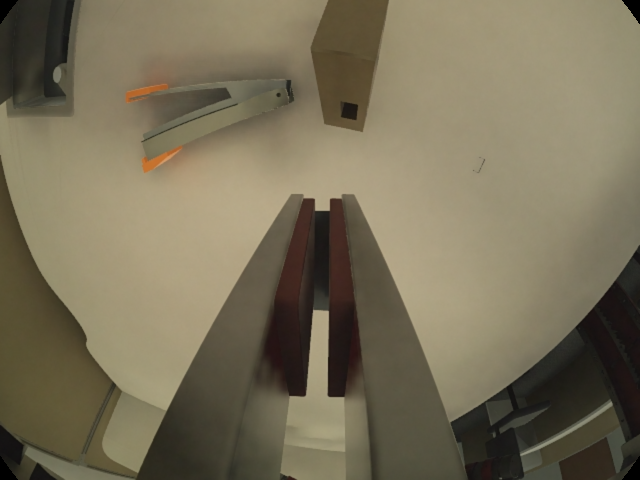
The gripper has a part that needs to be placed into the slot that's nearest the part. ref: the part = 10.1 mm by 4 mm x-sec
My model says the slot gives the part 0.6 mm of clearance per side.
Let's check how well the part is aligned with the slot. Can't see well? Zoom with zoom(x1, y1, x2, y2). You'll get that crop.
zoom(210, 0, 530, 320)
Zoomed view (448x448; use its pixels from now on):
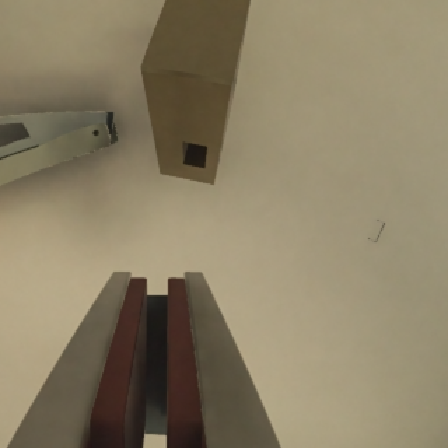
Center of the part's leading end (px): (160, 296)
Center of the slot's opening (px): (194, 155)
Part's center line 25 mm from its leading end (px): (159, 422)
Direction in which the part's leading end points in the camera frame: [0.01, -1.00, -0.06]
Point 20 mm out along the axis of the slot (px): (174, 239)
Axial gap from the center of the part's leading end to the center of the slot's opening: 32.7 mm
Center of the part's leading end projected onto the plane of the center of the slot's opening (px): (196, 146)
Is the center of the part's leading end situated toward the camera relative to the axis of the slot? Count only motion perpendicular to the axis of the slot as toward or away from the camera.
Yes
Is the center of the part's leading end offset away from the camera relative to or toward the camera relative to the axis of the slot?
Toward
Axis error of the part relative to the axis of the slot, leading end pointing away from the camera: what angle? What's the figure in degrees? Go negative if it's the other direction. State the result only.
-1
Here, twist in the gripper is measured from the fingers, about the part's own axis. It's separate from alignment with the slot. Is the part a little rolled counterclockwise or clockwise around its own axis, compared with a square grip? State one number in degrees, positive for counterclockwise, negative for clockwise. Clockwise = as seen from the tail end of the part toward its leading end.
7
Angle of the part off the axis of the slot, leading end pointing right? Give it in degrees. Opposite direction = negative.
-13
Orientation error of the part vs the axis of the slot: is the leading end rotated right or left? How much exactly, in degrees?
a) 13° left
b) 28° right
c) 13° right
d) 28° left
a
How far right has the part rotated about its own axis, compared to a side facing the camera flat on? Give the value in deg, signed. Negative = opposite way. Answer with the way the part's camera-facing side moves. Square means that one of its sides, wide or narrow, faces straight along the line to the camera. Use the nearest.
-8
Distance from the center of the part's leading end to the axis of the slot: 4.7 mm
